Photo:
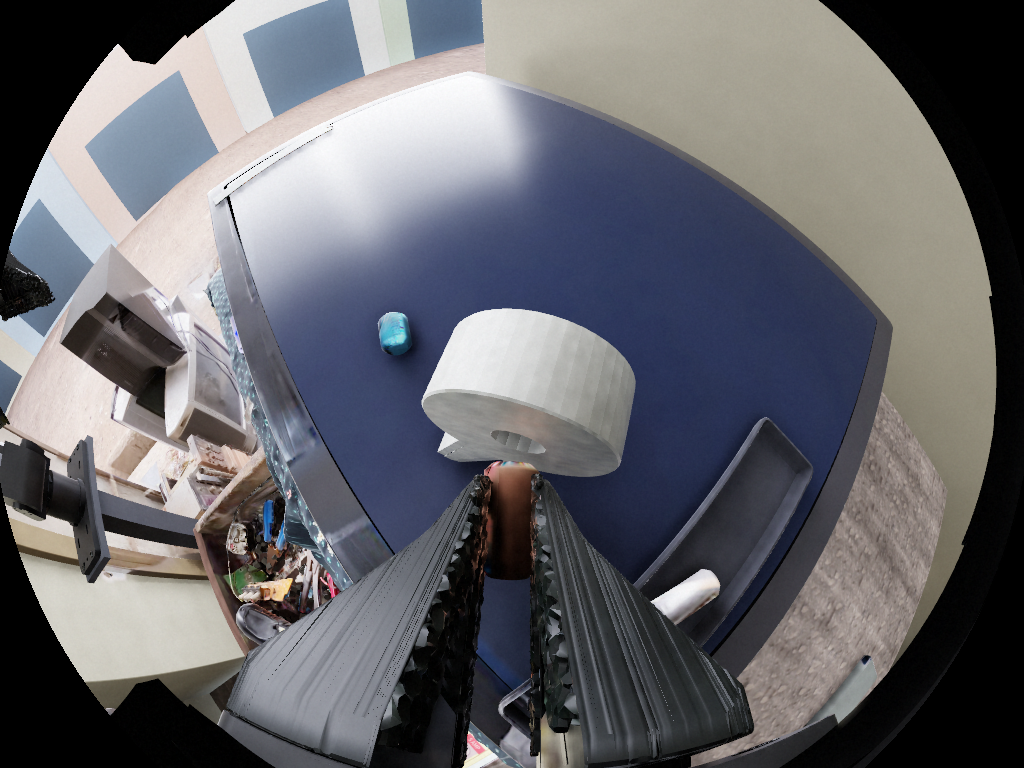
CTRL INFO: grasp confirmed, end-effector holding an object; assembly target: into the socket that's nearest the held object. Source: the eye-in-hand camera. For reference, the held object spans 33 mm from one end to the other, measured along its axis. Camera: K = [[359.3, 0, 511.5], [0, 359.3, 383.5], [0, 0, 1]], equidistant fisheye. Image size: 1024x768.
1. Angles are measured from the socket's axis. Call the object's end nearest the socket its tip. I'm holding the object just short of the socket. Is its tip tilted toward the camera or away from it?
Toward the camera.
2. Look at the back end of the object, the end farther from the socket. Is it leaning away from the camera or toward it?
Away
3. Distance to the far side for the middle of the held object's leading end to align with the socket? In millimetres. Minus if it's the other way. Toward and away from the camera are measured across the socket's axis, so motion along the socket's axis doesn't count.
1.6
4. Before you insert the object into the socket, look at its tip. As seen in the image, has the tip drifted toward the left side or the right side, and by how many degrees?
The left side, 15.5 degrees
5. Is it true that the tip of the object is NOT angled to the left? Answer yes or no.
no
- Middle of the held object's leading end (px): x=512, y=464
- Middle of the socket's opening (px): x=517, y=442
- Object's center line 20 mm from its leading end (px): x=509, y=532
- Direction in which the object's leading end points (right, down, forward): [0.04, -0.93, 0.37]
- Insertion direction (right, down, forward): [0.30, -0.86, 0.41]
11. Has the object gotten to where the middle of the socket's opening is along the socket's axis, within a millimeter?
No
